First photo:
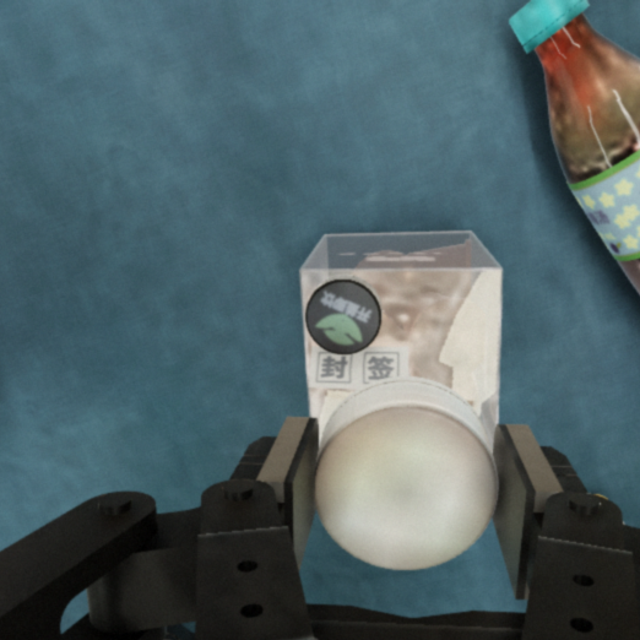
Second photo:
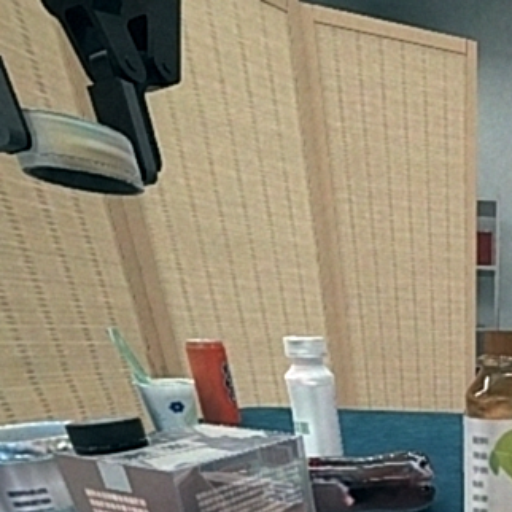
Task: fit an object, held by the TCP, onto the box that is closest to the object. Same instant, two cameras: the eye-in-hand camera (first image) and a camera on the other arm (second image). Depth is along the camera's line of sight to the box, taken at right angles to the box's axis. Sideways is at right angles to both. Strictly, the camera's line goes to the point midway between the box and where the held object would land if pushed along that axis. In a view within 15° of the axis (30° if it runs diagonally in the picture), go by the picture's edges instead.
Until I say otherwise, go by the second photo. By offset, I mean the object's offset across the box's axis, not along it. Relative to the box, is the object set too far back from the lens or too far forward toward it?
Too far back from the lens, 13 mm.

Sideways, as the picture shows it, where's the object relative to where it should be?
Too far left

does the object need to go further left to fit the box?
no
